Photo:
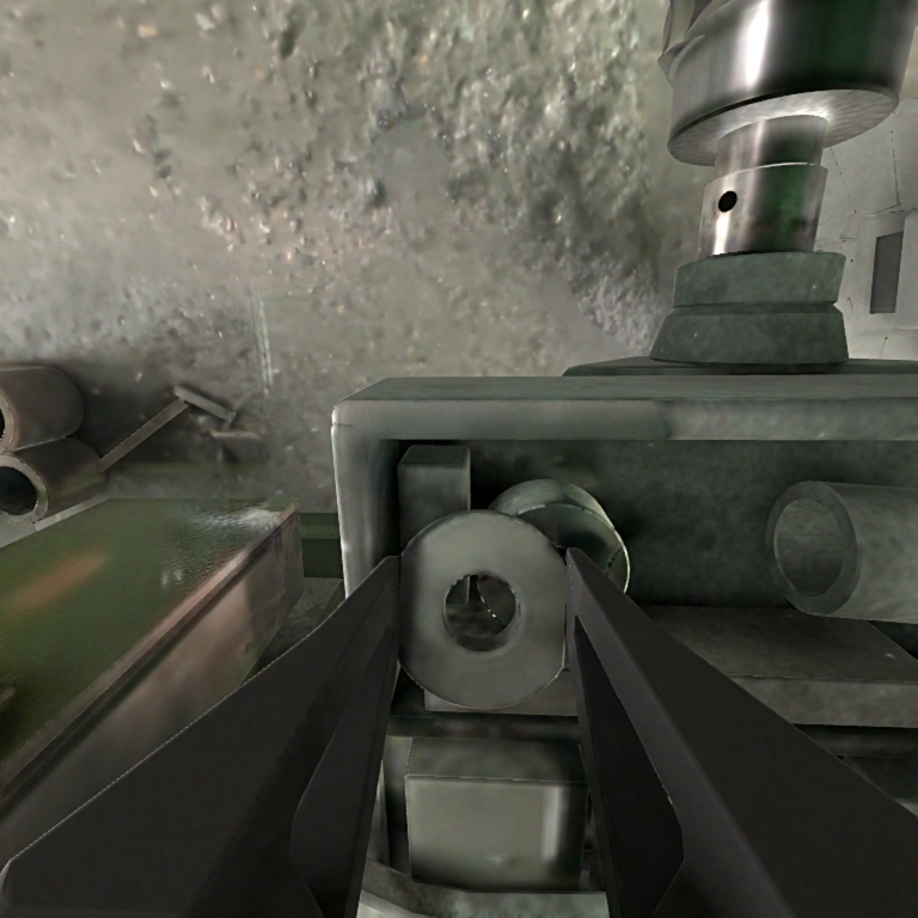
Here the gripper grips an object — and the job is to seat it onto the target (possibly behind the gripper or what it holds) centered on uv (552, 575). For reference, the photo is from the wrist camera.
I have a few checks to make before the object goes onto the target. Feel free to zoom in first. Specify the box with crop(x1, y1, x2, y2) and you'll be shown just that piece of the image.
crop(250, 320, 760, 830)
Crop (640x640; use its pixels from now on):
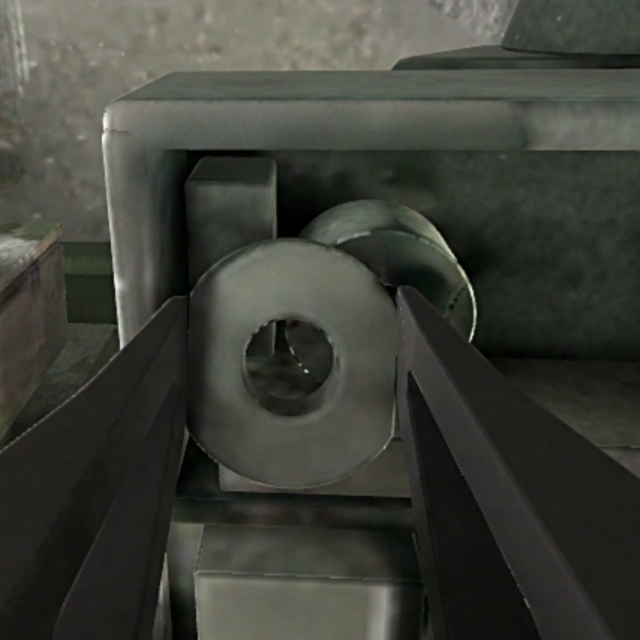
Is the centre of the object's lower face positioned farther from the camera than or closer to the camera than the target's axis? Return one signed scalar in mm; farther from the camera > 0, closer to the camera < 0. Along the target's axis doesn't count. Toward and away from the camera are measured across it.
0
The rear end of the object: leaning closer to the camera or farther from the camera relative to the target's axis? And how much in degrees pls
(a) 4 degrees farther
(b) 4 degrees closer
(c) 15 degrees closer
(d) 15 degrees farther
c
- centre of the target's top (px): x=379, y=320
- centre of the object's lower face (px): x=289, y=354
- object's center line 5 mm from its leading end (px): x=289, y=362
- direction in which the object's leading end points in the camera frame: [0.06, -0.01, 1.00]
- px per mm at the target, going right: 4.8
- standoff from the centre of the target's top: 9 mm
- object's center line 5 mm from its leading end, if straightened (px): x=289, y=369
